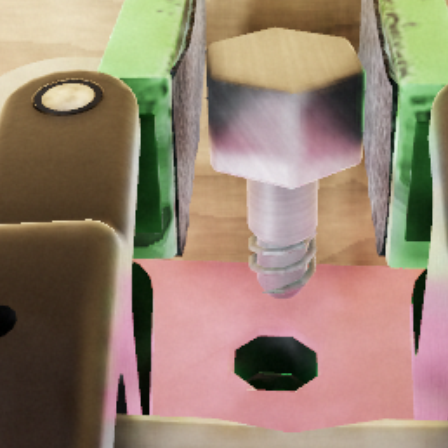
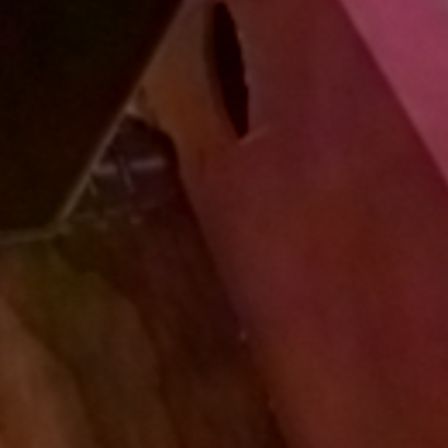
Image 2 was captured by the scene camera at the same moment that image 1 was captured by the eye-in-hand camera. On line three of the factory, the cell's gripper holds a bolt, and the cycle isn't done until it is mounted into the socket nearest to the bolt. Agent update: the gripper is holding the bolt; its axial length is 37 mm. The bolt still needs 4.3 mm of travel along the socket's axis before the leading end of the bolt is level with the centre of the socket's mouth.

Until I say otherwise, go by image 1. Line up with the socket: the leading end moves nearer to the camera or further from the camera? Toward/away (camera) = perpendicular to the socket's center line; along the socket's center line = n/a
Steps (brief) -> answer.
Image 1: leading end at (282, 288), socket at (275, 357)
Image 2: leading end at (172, 162), socket at (224, 69)
Let g be the gap along the axis, d the offset away from image 1's camera, and s the offset to the right in image 1
s ≈ 0.6 mm
In image 1 it looks 9.5 mm out along the axis: 0.78 g + 0.62 d = 9.5
In image 2 it looks 7.2 mm across the axis (down is positive): 0.77 d - 0.64 s = 7.2
Solving: g = 4.4 mm, d = 9.8 mm
So: Nearer

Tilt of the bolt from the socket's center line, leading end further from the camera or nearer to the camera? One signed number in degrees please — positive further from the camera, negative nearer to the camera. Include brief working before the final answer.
If it were straight, the bolt would be seen about 56° from end-on
It's seen about 53° from end-on
Its tail end leans 56 - 53 = 3° nearer to the camera, so its leading end points further from the camera
So: 3
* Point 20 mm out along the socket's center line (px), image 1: (279, 228)
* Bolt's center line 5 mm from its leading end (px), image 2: (117, 169)
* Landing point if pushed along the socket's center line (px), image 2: (219, 153)
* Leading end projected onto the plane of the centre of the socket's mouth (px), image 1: (281, 313)
